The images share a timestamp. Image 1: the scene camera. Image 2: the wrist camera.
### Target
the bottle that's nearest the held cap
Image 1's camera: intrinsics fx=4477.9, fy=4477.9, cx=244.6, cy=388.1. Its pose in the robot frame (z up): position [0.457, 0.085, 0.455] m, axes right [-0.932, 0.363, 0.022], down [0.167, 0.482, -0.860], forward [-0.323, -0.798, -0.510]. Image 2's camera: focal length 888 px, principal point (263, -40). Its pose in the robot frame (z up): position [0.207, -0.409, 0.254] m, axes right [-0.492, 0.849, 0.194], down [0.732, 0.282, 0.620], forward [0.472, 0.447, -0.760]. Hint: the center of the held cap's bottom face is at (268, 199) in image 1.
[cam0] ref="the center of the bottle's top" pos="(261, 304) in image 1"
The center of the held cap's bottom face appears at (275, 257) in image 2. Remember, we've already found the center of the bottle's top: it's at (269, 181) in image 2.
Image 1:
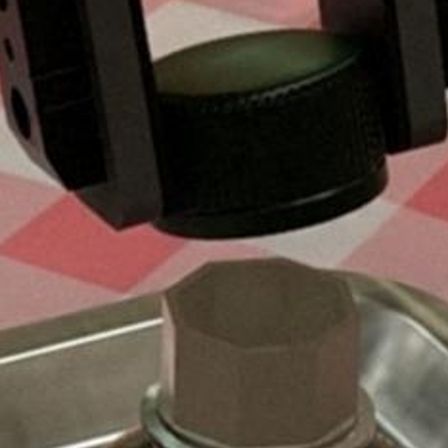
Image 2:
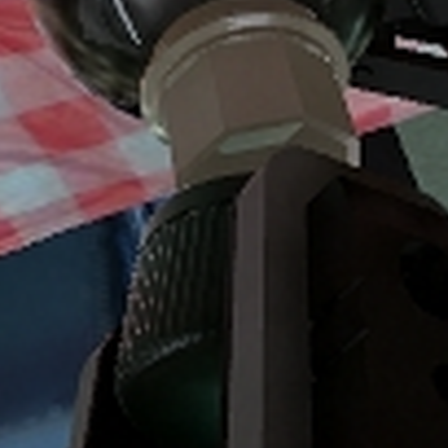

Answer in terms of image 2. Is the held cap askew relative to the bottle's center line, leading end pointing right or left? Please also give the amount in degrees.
right, 15°

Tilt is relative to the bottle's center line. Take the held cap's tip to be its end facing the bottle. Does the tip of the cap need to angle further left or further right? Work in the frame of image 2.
Further left

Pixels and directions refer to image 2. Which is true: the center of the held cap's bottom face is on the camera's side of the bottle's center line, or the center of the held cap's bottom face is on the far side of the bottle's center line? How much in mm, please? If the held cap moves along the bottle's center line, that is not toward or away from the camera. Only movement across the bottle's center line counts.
camera's side, 3.4 mm

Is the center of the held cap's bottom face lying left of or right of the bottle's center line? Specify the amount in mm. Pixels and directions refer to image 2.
left, 1.4 mm

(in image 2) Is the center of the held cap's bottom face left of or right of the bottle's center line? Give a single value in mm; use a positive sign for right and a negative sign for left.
-1.4

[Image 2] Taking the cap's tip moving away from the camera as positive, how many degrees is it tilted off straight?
4°

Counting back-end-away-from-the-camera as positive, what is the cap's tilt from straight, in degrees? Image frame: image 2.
-4 degrees

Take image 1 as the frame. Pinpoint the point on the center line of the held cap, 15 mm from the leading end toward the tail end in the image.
(247, 81)

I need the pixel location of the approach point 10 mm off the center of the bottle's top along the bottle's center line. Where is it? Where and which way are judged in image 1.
(263, 231)

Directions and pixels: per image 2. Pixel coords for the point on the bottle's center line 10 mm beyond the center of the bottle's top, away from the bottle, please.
(286, 251)

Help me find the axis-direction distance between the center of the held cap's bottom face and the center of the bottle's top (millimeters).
12.4 mm

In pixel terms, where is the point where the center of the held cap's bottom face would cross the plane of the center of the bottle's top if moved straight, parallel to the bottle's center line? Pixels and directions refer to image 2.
(254, 167)

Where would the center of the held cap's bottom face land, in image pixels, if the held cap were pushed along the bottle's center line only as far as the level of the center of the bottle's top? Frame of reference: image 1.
(265, 289)
